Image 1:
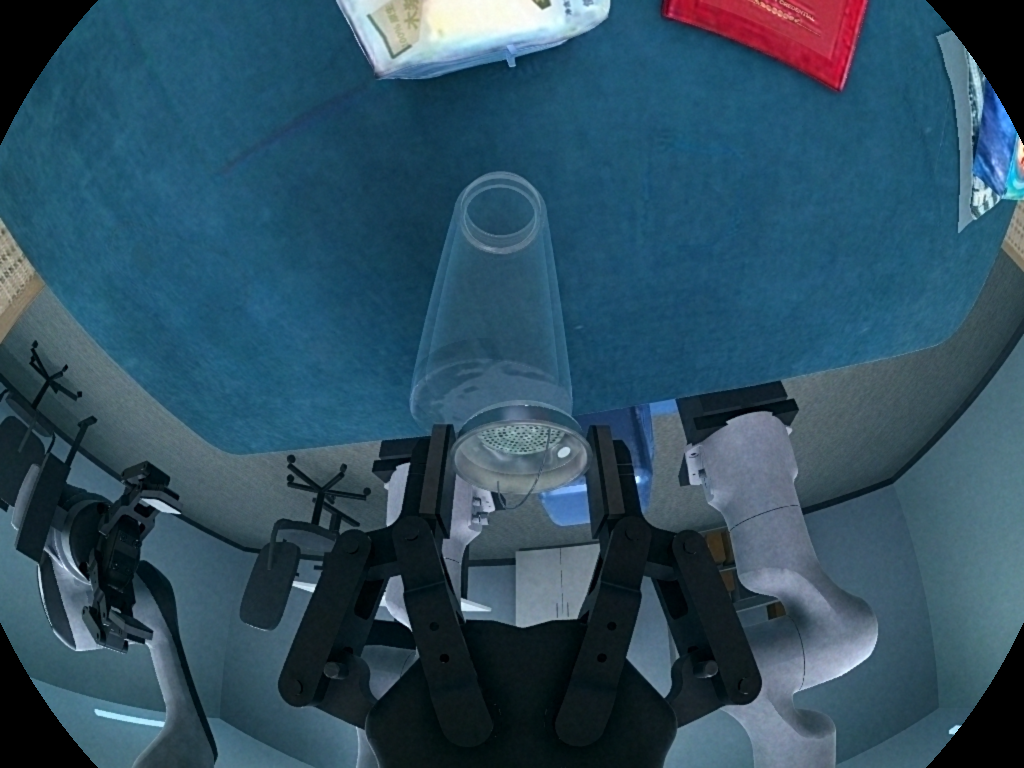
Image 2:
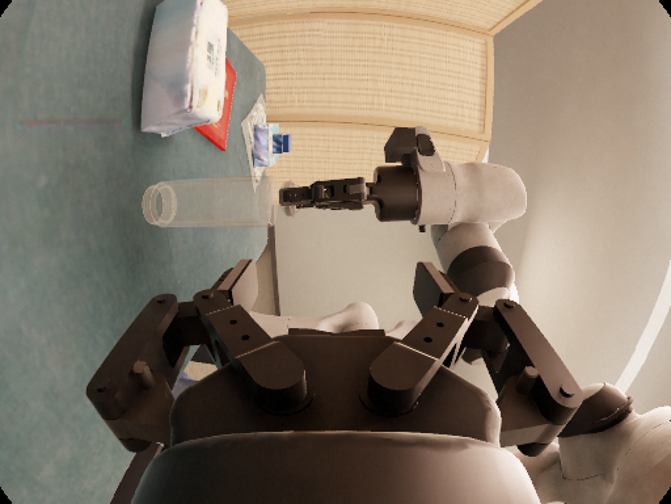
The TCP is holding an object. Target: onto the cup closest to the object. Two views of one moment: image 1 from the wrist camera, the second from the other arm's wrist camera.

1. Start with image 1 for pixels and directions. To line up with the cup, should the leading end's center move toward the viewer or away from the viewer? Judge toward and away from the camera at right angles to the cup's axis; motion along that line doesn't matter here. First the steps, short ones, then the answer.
Image 1: leading end at [520, 429], cup at [490, 414]
Image 2: leading end at [281, 199], cup at [272, 200]
Let g be the gap along the axis, d the offset away from image 1's camera, and s the offset to the right in image 1
s ≈ 11.9 mm
In image 1 it looks 5.4 mm out along the axis: 0.83 g + 0.56 d - 0.03 s = 5.4
In image 2 it looks -2.5 mm across the axis (down is positive): 0.99 d + 0.11 s = -2.5
Solving: g = 9.5 mm, d = -3.8 mm
Final answer: Away

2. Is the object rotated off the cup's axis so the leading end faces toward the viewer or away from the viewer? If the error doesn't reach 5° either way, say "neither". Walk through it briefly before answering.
If it were straight, the object would be seen about 58° from end-on
It's seen about 55° from end-on
Its rear end leans 58 - 55 = 3° toward the viewer, so its leading end points away from the viewer
Final answer: neither

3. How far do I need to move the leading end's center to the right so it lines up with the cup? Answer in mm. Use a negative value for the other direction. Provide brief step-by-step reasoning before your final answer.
Leading end at [520, 429], cup at [490, 414]
Gap along the axis ≈ 9.6 mm
Pushed straight on, it lands at [520, 409]
Its miss has a component of 29.9 px to the right
Scale that way ≈ 2.51 px/mm
Offset = 29.9 / 2.51 = 11.9 mm
Final answer: -11.9
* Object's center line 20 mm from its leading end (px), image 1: [521, 476]
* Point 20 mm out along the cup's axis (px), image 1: [488, 458]
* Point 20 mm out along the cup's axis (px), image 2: [287, 200]
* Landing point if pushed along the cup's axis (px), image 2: [274, 199]
